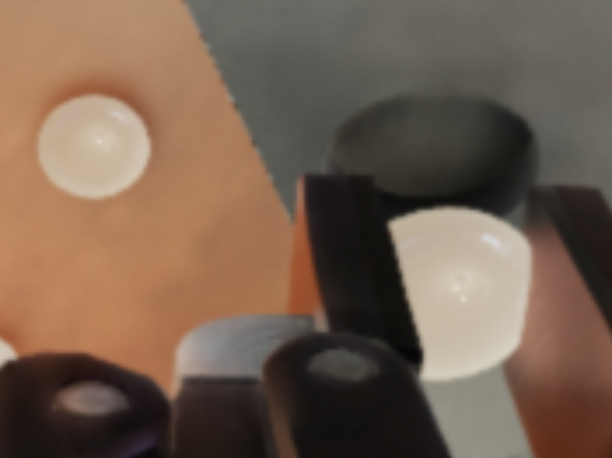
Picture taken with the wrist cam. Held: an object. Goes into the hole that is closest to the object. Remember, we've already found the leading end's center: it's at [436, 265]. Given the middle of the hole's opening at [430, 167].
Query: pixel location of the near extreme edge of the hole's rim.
[425, 88]
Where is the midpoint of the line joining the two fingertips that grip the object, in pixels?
[435, 277]
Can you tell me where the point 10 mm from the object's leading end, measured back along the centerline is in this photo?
[449, 337]
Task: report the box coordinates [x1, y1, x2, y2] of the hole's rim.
[322, 91, 540, 237]
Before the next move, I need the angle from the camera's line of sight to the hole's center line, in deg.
46°
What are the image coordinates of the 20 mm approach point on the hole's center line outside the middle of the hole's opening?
[439, 317]
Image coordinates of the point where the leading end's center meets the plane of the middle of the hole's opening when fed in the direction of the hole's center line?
[430, 178]
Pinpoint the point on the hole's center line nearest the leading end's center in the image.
[436, 254]
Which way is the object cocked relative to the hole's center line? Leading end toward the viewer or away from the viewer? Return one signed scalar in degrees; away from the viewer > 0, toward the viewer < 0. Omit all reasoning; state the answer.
6
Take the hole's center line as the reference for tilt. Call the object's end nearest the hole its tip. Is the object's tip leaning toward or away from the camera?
It's leaning away from the camera.
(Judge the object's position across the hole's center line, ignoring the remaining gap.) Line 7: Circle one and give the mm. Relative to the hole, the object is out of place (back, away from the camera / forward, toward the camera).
Back, away from the camera, 1.7 mm
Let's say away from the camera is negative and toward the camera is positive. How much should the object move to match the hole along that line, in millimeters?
+1.7 mm
